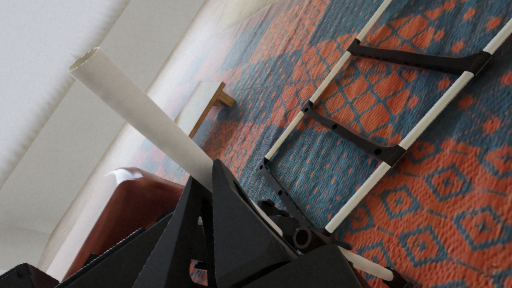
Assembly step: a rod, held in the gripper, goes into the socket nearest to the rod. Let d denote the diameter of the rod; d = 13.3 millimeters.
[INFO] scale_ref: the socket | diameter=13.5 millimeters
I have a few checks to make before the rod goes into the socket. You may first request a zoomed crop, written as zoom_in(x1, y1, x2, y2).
zoom_in(240, 170, 340, 270)
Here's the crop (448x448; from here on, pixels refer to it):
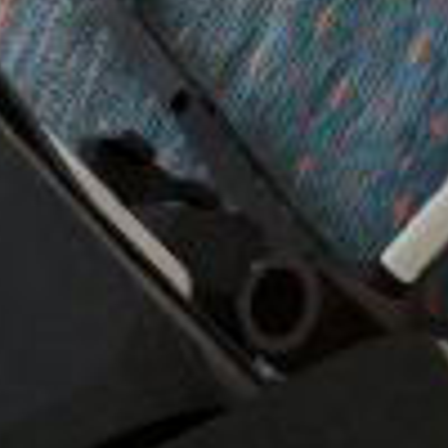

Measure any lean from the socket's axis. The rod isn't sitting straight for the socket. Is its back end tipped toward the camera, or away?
Toward

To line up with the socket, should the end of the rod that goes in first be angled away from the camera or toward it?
toward

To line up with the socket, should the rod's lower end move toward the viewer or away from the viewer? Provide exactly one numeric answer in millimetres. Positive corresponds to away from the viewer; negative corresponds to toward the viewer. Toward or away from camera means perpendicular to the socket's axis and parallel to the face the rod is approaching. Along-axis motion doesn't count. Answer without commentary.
-6.3

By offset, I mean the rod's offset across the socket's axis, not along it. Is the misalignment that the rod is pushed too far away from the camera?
Yes

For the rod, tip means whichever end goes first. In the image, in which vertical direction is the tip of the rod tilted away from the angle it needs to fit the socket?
Down

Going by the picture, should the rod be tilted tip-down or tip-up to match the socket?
tip-up
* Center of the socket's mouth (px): (277, 301)
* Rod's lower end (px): (156, 291)
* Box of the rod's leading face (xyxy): [124, 256, 190, 327]
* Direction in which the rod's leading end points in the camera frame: [0.42, 0.60, 0.68]
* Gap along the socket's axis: 26.1 mm
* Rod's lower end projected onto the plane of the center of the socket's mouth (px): (242, 326)
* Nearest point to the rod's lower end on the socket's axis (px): (192, 264)
